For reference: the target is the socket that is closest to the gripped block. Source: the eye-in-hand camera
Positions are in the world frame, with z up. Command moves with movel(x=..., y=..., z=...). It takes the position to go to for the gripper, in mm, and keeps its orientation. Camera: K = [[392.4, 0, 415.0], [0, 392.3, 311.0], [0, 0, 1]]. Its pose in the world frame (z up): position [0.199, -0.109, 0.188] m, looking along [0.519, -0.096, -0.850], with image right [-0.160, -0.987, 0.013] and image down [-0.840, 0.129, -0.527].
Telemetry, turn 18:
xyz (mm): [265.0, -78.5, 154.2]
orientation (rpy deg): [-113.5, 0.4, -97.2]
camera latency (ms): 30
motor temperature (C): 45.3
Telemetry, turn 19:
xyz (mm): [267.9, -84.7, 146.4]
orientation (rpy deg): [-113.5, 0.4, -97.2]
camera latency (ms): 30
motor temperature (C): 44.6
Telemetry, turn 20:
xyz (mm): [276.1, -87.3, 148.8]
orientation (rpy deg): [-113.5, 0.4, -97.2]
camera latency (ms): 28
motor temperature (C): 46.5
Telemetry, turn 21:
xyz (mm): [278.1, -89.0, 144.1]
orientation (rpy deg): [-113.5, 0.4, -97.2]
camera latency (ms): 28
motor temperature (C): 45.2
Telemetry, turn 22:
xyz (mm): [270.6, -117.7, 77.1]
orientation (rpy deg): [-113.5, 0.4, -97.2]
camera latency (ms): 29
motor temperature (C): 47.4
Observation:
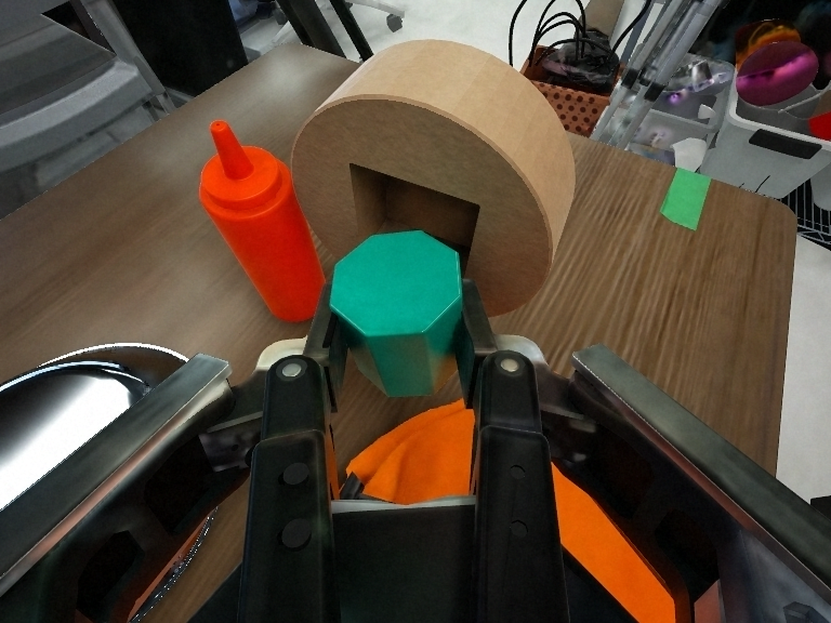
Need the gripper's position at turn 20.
[276.1, -87.3, 148.8]
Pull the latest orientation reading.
[-113.5, 0.4, -97.2]
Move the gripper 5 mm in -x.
movel(x=265.6, y=-117.7, z=77.1)
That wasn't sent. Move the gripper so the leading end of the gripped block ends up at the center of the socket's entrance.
movel(x=277.8, y=-121.3, z=88.4)
